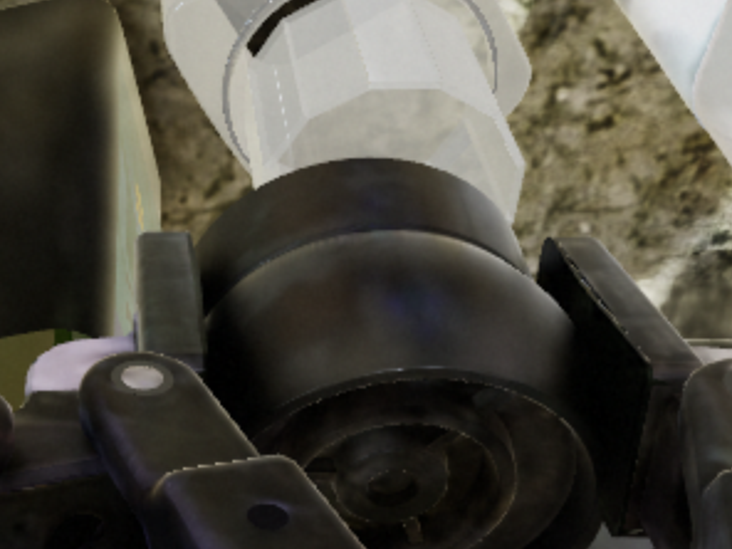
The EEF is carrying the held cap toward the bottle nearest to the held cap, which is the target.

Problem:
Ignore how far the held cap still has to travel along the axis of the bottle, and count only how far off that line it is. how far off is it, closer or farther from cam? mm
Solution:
closer, 5.3 mm
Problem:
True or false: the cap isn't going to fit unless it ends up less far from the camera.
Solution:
False
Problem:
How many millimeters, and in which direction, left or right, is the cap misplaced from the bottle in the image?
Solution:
9.6 mm, left
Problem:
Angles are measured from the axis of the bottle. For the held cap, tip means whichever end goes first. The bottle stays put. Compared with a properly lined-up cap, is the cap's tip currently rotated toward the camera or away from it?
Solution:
The tip is rotated 2° toward the camera.
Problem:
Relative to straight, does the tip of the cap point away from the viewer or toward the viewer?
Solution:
toward
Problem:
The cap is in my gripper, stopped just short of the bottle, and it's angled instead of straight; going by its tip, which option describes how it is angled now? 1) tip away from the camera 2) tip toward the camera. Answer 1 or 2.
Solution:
2
